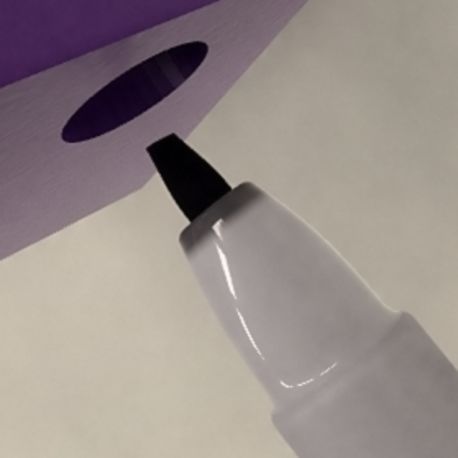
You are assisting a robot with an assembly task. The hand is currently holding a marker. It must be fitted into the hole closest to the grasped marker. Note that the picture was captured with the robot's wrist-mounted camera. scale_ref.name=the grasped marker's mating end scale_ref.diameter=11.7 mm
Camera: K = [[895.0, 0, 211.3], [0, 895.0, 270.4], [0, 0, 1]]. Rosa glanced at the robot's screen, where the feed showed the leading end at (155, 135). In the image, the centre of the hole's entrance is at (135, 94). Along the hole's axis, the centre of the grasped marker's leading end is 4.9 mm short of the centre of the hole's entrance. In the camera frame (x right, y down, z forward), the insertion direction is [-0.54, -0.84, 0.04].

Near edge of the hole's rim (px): (122, 73)
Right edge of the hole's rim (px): (208, 46)
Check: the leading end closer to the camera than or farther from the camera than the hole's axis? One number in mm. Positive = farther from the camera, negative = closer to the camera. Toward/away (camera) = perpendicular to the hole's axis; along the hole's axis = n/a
-2.4
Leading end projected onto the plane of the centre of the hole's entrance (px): (127, 91)
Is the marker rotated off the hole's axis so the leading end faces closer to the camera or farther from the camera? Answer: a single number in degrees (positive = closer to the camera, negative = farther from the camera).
1.3
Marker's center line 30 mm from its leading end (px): (358, 391)
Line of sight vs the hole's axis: 75.5°
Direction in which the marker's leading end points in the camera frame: [-0.62, -0.78, 0.02]
